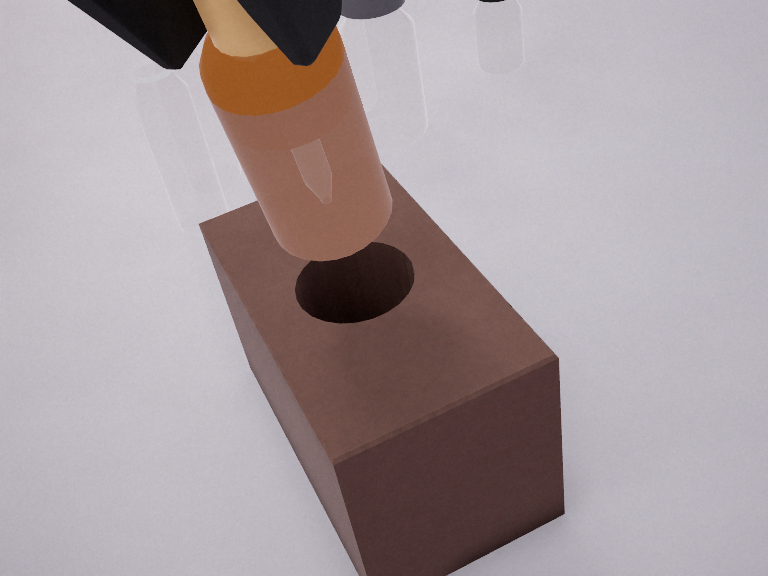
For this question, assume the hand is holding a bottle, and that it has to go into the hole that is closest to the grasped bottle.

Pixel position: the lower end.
[333, 217]

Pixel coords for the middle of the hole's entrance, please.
[354, 280]

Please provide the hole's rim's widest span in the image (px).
122

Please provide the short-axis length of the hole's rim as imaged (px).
79

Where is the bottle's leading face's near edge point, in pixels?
[345, 261]

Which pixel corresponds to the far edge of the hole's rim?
[345, 243]

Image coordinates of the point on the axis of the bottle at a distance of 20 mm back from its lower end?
[308, 153]

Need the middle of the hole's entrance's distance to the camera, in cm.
22.3 cm

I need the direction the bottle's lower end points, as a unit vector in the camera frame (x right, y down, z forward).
[0.22, 0.61, 0.76]

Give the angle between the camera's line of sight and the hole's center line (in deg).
49

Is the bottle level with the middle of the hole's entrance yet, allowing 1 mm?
no

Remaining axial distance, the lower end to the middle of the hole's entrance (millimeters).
18.8 mm

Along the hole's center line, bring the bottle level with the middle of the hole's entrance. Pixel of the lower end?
[348, 278]

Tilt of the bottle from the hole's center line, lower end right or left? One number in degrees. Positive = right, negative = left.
6

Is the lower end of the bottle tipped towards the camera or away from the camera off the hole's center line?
away

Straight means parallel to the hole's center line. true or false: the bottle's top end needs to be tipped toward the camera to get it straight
false

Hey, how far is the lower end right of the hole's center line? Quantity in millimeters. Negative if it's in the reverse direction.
-1.3

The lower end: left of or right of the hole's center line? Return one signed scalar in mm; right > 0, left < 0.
-1.3

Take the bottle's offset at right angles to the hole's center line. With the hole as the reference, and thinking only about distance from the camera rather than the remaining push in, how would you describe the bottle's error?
Further from the camera than the target

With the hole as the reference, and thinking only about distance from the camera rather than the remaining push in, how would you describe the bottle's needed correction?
Closer to the camera

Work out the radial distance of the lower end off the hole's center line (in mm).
1.7
